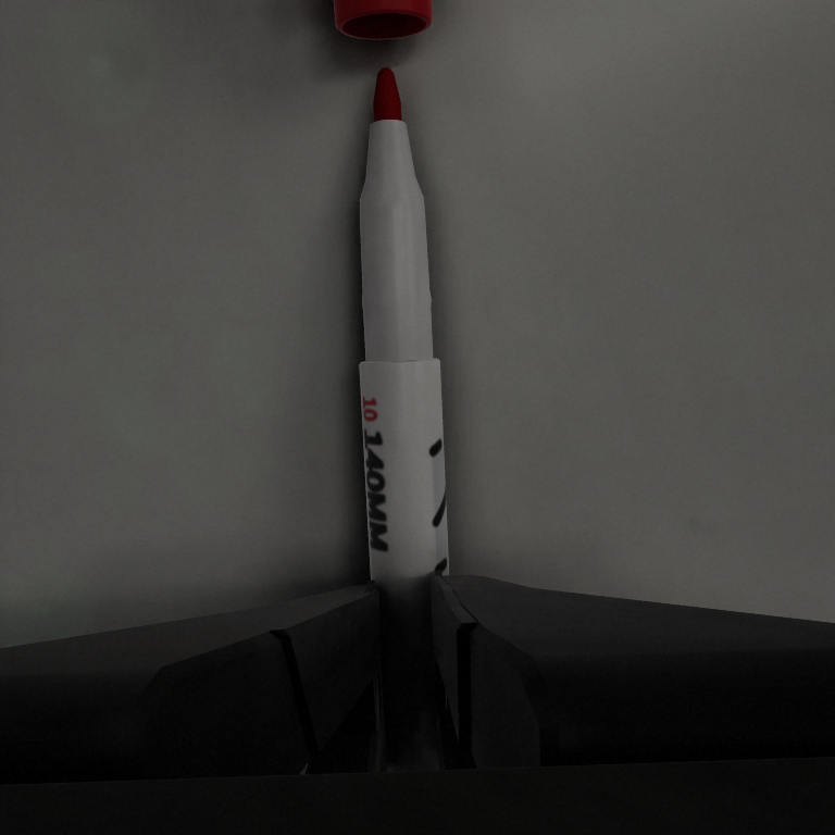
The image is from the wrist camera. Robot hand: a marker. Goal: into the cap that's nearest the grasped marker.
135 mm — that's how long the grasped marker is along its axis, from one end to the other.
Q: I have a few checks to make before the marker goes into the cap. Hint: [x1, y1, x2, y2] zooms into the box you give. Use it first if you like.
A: [240, 0, 660, 420]
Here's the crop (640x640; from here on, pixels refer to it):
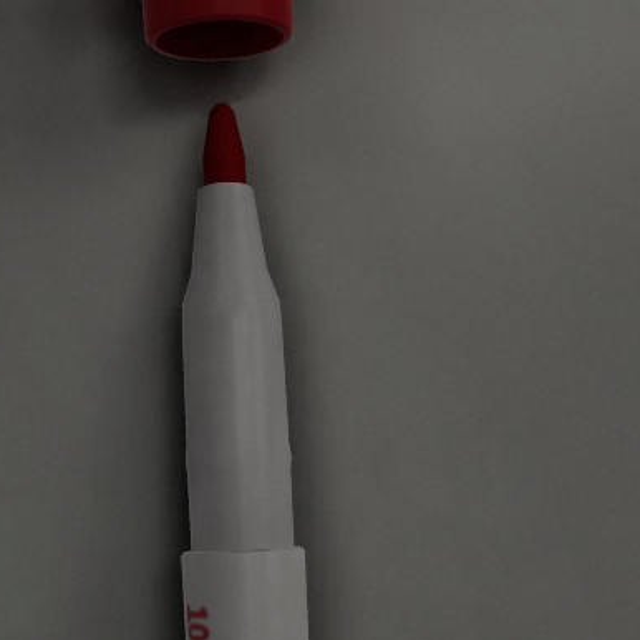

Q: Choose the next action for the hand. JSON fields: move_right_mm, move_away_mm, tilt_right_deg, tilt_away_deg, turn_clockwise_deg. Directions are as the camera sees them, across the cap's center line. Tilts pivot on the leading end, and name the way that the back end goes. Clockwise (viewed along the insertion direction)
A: {"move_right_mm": 0.2, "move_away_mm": -5.6, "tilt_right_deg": 0, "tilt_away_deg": 7, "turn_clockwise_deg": 0}

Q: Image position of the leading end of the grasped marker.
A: [221, 103]

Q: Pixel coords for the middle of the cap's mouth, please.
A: [219, 40]

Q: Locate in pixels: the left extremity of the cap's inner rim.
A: [155, 43]

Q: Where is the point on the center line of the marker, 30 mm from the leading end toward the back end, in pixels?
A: [240, 486]

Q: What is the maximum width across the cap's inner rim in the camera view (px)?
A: 126 px

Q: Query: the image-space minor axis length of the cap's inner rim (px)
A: 38 px

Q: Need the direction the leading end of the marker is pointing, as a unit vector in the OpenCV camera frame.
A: [-0.05, -0.99, -0.10]

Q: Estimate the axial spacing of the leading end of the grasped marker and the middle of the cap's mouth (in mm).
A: 3.0 mm

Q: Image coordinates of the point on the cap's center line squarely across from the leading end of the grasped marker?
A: [222, 85]

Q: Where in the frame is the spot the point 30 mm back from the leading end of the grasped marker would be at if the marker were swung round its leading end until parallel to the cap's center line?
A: [242, 485]

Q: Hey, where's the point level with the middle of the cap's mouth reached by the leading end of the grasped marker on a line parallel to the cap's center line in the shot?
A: [218, 61]
